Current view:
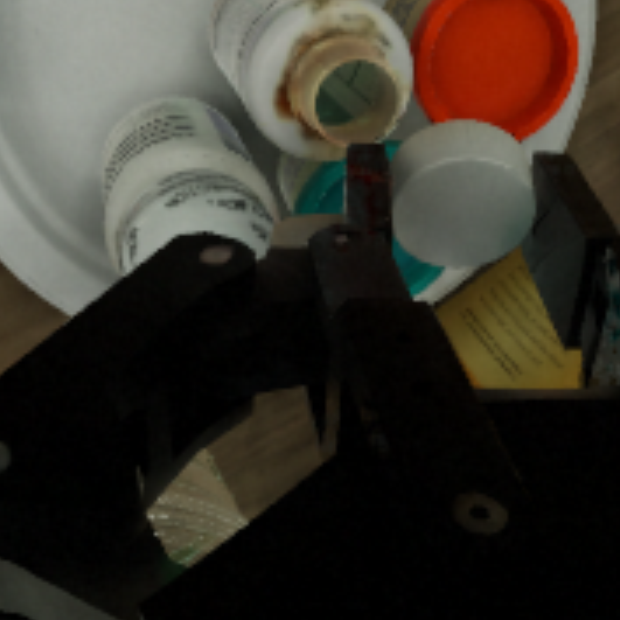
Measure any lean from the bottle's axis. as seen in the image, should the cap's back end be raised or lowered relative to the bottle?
it should be raised.
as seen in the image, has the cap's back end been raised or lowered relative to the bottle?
it's been lowered.
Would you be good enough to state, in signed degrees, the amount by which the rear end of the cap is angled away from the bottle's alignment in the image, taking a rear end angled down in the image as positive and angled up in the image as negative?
+18°
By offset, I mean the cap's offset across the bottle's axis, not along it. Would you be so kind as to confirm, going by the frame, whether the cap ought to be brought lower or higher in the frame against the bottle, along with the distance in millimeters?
Higher, 5.4 mm
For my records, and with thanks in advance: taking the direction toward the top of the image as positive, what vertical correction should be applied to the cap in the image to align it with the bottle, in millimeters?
+5.4 mm
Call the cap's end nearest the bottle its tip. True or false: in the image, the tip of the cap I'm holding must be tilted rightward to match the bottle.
False
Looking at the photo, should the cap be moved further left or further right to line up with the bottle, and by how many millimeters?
Further left, 9.0 mm
